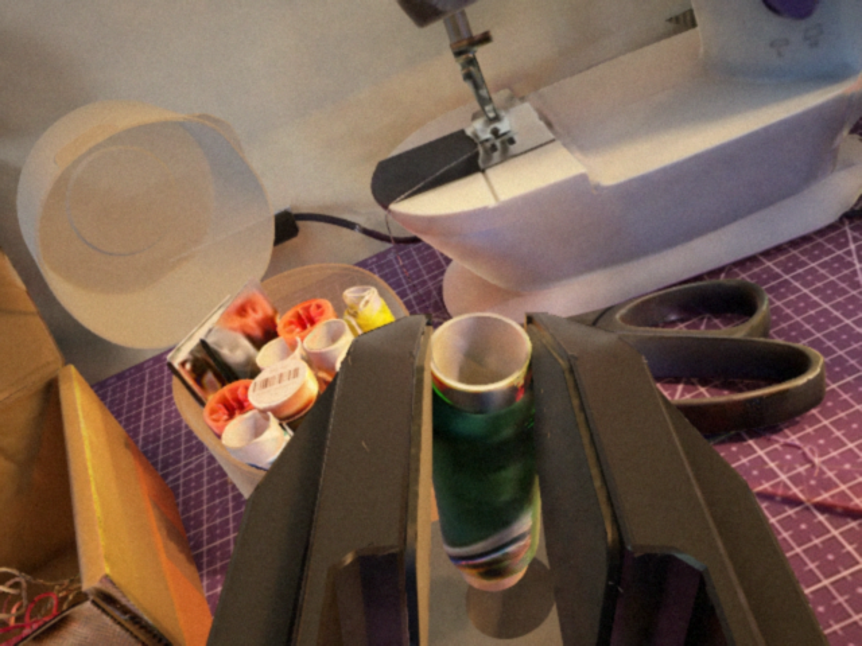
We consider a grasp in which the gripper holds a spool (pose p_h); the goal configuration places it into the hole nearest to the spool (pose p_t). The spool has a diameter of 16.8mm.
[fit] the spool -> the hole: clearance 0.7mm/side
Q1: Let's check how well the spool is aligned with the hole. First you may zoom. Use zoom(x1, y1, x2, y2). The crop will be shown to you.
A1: zoom(250, 236, 660, 646)
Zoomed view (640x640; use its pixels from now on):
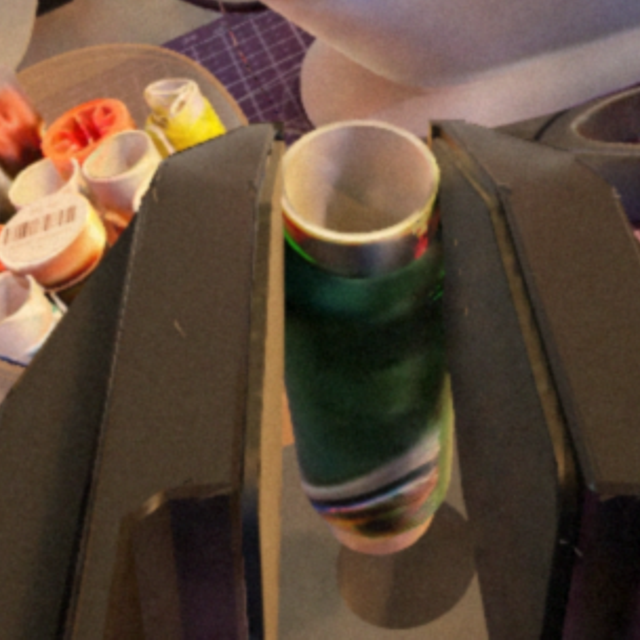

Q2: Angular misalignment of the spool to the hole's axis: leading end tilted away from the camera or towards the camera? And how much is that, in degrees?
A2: away, 14 degrees

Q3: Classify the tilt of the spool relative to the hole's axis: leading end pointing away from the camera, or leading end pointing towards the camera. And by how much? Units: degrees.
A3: away, 14 degrees

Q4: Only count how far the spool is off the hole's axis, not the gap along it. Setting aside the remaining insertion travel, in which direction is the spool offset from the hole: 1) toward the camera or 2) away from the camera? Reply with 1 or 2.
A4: 1

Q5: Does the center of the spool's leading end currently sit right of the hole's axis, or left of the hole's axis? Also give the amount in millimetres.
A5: right, 0.3 mm

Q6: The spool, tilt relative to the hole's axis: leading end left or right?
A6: left
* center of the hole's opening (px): [405, 559]
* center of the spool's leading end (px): [376, 499]
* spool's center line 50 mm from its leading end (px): [359, 223]
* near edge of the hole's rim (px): [436, 619]
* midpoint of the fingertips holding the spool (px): [355, 143]
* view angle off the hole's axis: 35 degrees
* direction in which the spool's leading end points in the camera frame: [0.09, 0.69, 0.72]
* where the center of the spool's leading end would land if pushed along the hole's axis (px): [415, 573]
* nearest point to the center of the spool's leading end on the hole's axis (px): [367, 486]
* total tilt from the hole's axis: 17 degrees
